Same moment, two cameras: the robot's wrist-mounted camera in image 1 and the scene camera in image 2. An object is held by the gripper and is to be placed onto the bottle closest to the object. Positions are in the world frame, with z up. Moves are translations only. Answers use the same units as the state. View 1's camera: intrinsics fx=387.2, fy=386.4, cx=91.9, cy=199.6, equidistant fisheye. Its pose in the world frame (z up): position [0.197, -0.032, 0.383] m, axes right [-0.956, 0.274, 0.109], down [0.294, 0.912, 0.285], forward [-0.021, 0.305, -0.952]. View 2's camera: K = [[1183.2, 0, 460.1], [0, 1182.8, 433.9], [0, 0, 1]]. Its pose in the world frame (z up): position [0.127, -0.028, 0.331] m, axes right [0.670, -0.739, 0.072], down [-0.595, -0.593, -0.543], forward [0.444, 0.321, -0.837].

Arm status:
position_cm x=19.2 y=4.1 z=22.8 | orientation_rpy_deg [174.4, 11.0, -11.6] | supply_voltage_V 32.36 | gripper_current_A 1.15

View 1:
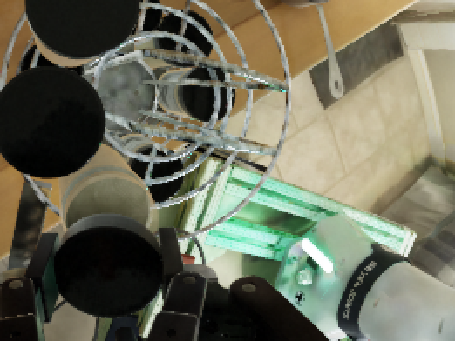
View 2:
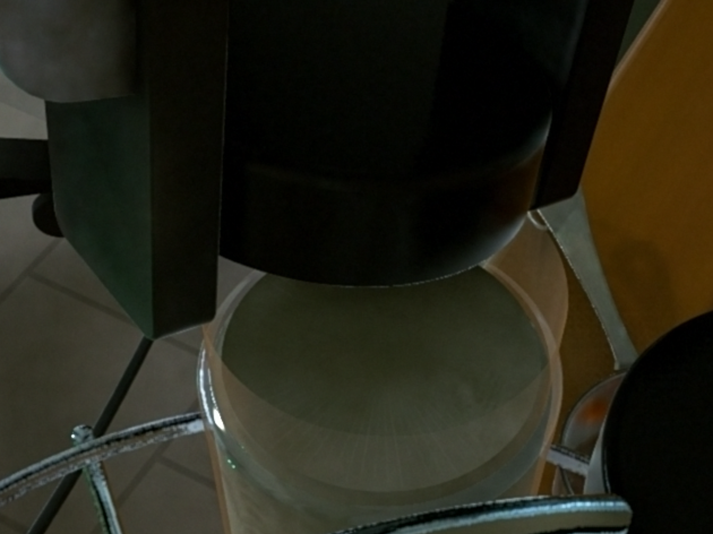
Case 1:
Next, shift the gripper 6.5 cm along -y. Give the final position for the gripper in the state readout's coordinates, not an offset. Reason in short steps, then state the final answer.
Now at x=19.2 y=4.1 z=22.8
Move by x=0.0 y=-6.5 z=0.0
x: 19.2 + 0.0 = 19.2
y: 4.1 - 6.5 = -2.4
z: 22.8 + 0.0 = 22.8
Final answer: x=19.2 y=-2.4 z=22.8

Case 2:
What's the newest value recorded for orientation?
[174.4, 11.0, -11.6]
